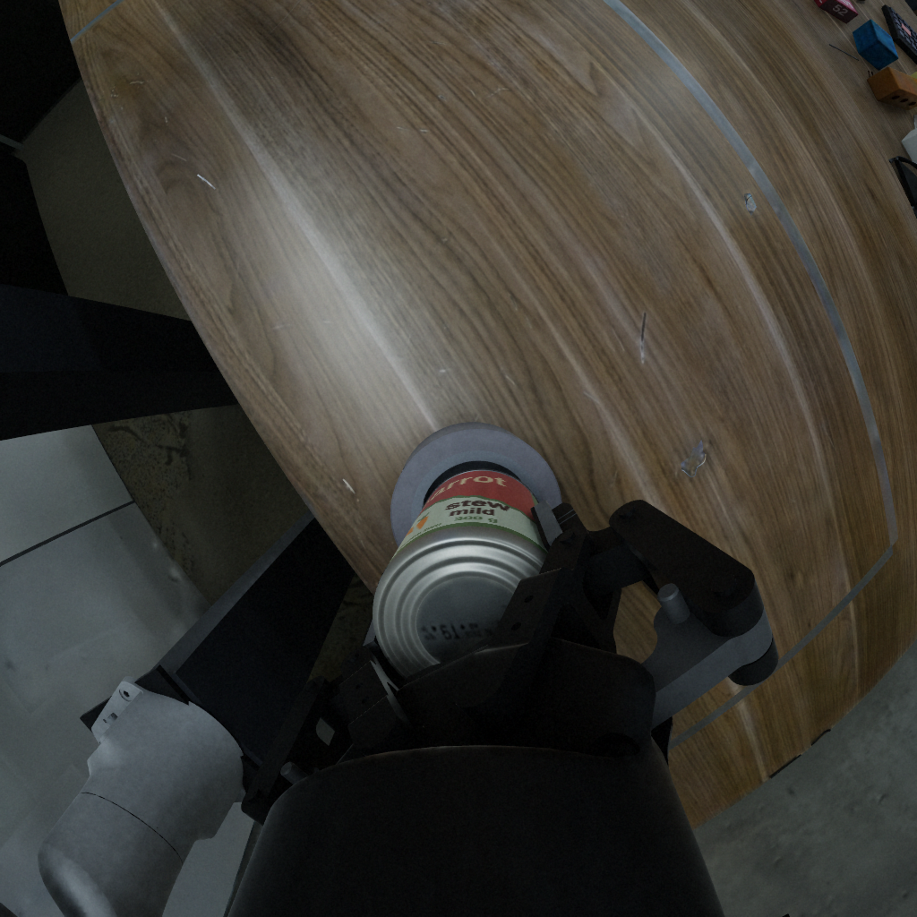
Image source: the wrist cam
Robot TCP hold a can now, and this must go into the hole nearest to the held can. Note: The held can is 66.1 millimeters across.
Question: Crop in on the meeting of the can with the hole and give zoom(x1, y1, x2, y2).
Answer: zoom(340, 430, 620, 710)
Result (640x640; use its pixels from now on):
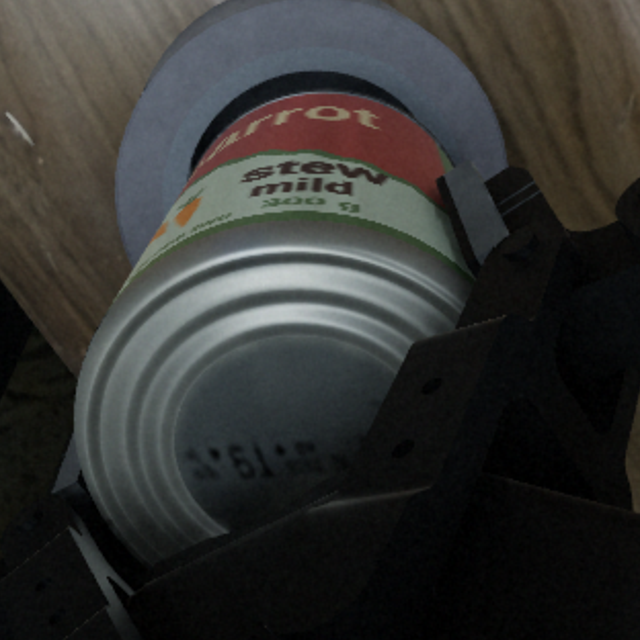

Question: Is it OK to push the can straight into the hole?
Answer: Not yet. Tilt the can's rear end 6° right and 2° farther from the camera, pivoting on its leading end. Move the can 3 mm farther from the camera. Then guide it straight in.
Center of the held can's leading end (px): (325, 230)
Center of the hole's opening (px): (314, 197)
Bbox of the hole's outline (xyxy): [185, 70, 440, 315]
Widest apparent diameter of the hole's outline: 256 px
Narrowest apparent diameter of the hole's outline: 243 px
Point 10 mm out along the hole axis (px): (317, 208)
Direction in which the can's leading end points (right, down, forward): [0.08, -0.15, 0.99]
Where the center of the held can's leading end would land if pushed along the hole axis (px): (313, 187)
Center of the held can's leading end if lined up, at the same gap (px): (326, 241)
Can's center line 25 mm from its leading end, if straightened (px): (335, 268)
